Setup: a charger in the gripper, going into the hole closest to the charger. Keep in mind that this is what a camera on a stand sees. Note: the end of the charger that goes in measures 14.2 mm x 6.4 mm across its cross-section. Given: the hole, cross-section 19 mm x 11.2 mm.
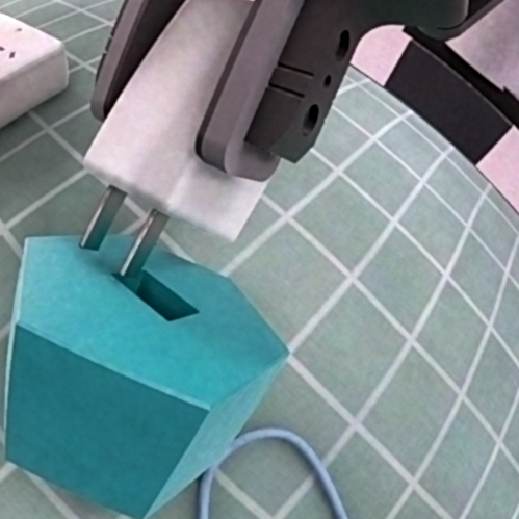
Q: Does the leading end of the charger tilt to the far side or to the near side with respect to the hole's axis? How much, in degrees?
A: near side, 12°

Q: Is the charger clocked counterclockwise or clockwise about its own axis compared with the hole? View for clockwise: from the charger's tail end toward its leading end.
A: counterclockwise

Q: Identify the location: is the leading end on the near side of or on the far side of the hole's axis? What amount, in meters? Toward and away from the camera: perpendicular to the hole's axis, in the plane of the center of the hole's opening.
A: far side, 0.0022 m

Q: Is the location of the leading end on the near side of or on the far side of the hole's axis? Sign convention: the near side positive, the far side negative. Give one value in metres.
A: -0.0022

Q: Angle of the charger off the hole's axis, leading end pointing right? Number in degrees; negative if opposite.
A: -8

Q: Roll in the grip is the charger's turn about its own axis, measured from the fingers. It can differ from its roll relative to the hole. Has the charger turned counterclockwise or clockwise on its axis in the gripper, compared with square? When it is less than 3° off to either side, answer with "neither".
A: counterclockwise

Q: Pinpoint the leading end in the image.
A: (106, 262)

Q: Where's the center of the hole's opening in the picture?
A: (154, 292)

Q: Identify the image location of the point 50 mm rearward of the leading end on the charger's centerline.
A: (218, 67)

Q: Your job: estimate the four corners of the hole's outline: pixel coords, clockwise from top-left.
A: (109, 273), (143, 269), (200, 312), (168, 322)

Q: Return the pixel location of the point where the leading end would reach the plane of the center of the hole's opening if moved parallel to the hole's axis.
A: (104, 270)

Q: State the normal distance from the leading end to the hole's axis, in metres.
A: 0.0124 m
